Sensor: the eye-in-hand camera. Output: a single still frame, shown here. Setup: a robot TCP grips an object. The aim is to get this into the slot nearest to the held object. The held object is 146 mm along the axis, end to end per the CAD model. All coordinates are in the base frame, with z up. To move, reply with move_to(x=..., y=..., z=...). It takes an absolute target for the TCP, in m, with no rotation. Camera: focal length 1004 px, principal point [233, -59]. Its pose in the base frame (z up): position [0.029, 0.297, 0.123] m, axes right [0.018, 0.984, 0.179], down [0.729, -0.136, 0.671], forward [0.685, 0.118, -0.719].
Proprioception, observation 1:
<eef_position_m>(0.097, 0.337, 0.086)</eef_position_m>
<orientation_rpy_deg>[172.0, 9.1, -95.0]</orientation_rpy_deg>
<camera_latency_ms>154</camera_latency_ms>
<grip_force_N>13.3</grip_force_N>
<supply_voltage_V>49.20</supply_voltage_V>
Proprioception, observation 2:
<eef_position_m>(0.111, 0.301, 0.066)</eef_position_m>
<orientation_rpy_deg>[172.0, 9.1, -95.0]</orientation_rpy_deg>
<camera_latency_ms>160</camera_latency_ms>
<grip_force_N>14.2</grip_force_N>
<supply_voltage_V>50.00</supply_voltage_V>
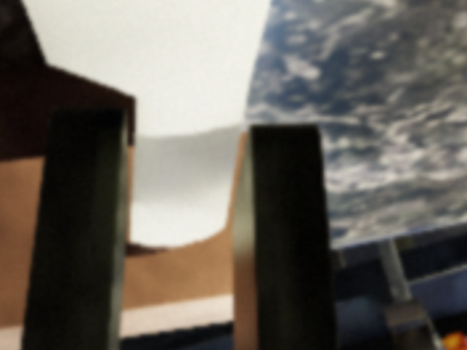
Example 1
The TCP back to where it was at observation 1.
move_to(x=0.097, y=0.337, z=0.086)
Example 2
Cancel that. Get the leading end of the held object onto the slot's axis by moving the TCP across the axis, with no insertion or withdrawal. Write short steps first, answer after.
Now at (0.111, 0.301, 0.066)
Move by (-0.001, -0.005, -0.002)
x: 0.111 - 0.001 = 0.110
y: 0.301 - 0.005 = 0.296
z: 0.066 - 0.002 = 0.064
=> move_to(x=0.110, y=0.296, z=0.064)
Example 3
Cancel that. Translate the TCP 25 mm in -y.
move_to(x=0.111, y=0.276, z=0.066)
